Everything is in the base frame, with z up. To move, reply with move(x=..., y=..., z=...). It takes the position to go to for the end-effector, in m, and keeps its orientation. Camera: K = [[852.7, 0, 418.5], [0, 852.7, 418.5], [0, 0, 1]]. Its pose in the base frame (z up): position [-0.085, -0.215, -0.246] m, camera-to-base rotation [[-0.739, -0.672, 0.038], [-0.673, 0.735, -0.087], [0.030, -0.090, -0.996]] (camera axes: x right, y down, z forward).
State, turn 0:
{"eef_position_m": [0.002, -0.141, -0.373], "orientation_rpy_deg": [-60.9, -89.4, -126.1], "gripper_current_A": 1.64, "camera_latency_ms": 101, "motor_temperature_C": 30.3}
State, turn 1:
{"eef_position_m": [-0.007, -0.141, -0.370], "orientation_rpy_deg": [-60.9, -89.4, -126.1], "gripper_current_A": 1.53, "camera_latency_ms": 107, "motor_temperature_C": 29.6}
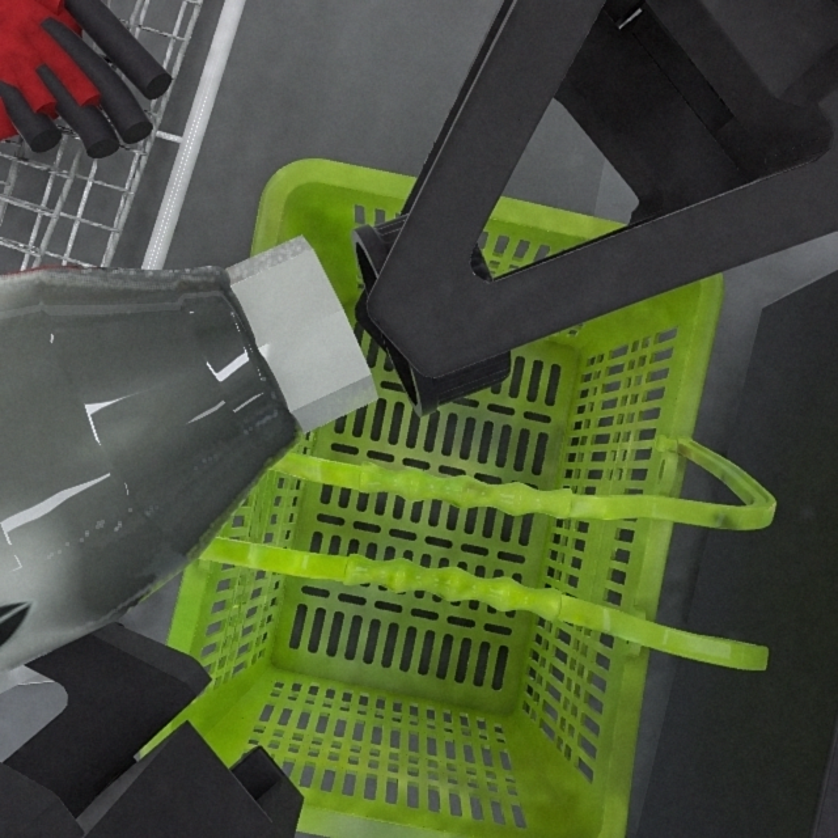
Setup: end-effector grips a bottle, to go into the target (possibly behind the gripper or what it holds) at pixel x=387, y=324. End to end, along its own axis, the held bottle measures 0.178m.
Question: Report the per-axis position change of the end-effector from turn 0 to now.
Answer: [-0.009, 0.000, 0.003]
